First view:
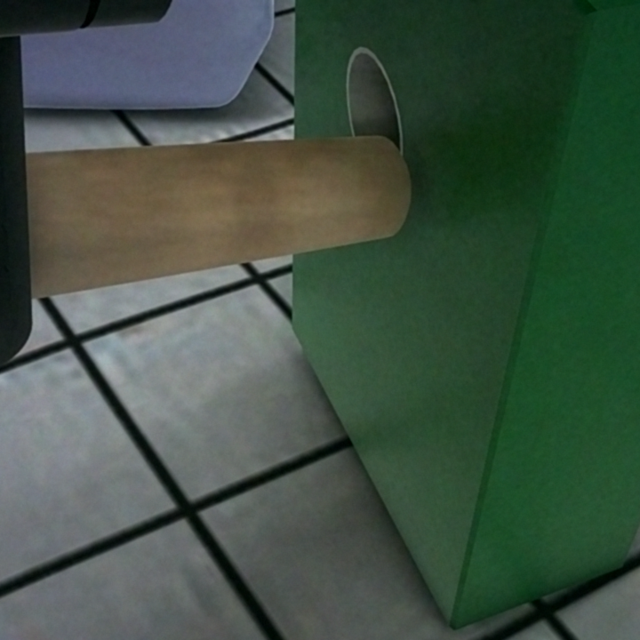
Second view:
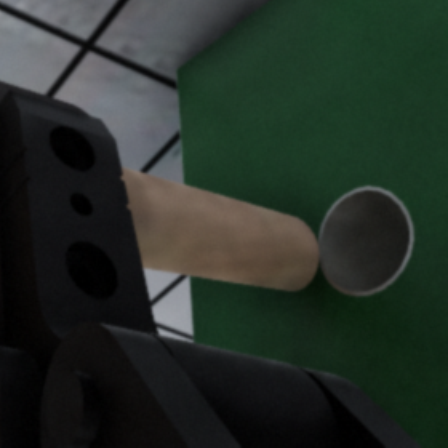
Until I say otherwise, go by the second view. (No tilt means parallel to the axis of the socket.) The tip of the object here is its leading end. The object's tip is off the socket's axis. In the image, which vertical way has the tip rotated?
Up
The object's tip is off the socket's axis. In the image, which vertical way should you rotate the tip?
Down
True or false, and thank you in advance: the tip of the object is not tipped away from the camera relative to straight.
False
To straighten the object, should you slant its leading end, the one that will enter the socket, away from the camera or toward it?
toward
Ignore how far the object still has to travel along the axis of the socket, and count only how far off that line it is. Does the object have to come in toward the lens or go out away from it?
in
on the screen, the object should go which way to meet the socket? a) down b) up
b
